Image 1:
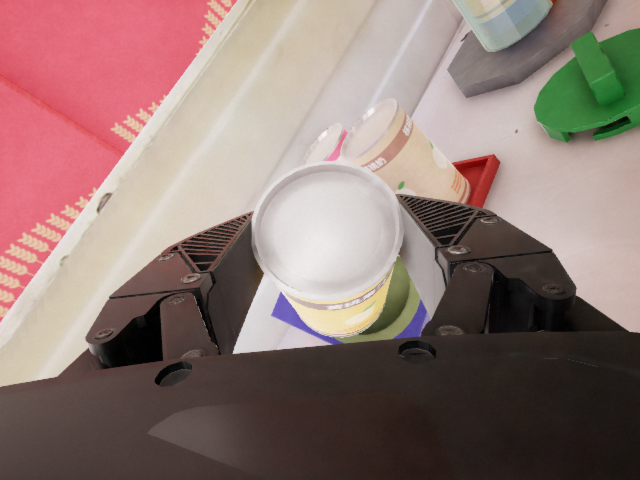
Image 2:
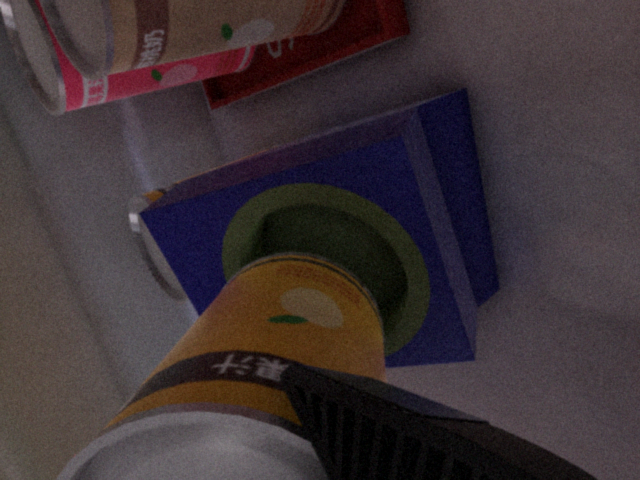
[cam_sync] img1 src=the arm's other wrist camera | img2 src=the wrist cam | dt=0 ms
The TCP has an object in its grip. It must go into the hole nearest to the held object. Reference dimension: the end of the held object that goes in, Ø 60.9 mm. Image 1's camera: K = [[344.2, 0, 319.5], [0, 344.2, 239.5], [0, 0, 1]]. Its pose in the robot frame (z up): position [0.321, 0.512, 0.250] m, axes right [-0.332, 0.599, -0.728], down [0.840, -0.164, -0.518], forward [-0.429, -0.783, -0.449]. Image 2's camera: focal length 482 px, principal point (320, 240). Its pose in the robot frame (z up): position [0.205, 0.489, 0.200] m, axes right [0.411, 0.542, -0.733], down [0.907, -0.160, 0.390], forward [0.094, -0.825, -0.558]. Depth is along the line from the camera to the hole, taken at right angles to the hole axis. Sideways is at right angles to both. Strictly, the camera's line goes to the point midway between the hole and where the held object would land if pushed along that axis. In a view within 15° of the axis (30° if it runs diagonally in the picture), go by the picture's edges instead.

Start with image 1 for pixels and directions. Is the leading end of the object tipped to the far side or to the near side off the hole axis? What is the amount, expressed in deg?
16° to the far side
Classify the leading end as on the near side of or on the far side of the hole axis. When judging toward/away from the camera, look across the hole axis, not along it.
far side
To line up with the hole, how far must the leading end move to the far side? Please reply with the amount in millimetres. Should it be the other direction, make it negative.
-5.2
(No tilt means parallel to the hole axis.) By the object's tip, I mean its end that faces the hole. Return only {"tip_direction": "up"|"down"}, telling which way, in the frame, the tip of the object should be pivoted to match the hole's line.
{"tip_direction": "up"}
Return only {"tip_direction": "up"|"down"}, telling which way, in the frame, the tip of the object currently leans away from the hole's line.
{"tip_direction": "down"}
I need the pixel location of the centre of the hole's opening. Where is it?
(362, 286)
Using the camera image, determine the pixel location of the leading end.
(338, 288)
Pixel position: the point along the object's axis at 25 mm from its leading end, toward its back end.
(336, 276)
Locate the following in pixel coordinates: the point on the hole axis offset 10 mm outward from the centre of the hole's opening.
(357, 283)
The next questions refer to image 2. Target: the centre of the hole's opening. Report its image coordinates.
(320, 282)
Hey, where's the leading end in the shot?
(296, 336)
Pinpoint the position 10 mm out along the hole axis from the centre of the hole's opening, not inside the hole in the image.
(311, 298)
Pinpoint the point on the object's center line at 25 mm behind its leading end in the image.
(284, 371)
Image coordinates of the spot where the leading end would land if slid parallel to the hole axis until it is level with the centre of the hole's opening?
(313, 302)
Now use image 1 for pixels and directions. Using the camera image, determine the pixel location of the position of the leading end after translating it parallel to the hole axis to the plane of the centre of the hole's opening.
(350, 294)
